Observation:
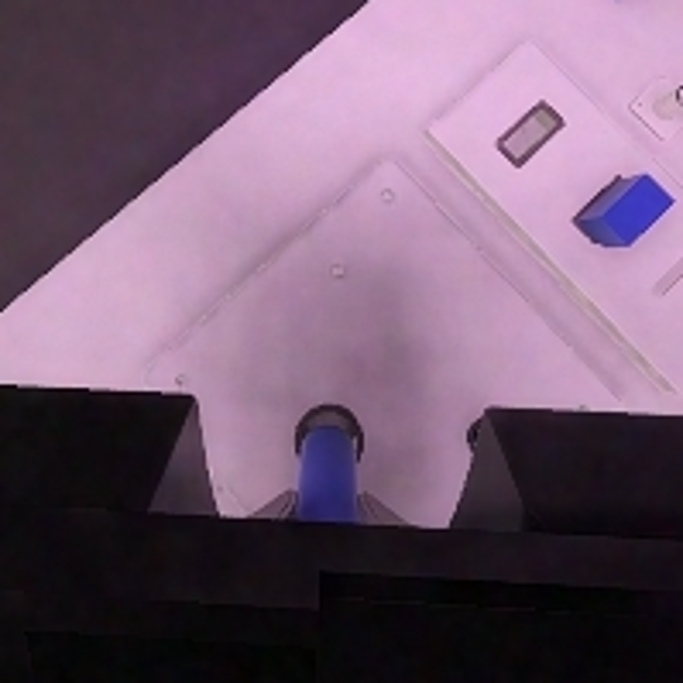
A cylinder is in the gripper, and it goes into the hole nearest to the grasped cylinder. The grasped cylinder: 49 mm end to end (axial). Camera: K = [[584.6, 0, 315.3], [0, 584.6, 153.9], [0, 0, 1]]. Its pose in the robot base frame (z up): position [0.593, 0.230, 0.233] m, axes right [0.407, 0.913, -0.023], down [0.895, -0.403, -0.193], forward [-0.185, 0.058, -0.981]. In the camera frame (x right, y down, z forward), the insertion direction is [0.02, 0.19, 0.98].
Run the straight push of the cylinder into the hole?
No. Tilt the cylinder's tail end 11° to the near side, pivoting on its leading end. Then push it straight in.

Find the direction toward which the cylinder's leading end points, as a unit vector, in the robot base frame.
[-0.16, 0.08, -0.98]

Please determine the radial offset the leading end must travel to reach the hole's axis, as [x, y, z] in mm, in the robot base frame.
[0.1, 0.2, 0.0]

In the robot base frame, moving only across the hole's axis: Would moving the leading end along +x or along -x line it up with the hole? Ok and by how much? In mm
+x, 0.1 mm
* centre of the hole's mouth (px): [329, 441]
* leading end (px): [328, 450]
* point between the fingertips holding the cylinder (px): [324, 506]
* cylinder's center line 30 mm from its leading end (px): [327, 511]
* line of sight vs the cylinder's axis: 26°
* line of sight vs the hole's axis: 15°
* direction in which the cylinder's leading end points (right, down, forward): [0.03, 0.01, 1.00]

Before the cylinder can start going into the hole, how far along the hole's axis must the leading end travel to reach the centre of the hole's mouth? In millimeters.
Unclear at this size: roughly 0 to 15 mm. A closer look would settle it.
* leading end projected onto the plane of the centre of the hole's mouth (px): [328, 441]
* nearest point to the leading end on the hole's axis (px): [329, 450]
